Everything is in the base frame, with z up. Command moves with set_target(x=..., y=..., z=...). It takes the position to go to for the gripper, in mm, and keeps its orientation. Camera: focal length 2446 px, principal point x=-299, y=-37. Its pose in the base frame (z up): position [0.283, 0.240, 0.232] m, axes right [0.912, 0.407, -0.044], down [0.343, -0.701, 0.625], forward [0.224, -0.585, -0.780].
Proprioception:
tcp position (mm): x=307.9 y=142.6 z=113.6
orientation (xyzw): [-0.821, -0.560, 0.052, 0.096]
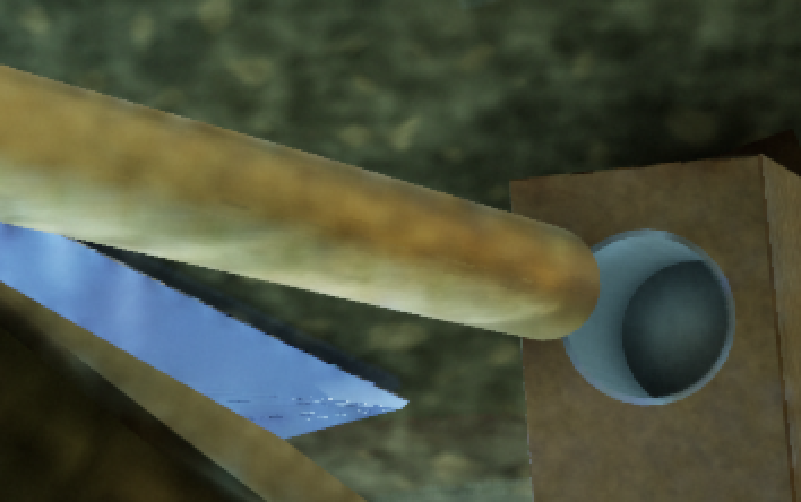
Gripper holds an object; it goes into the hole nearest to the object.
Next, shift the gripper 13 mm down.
set_target(x=307.9, y=142.6, z=100.6)
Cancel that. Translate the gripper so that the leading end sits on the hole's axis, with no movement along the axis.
set_target(x=312.4, y=146.6, z=118.3)
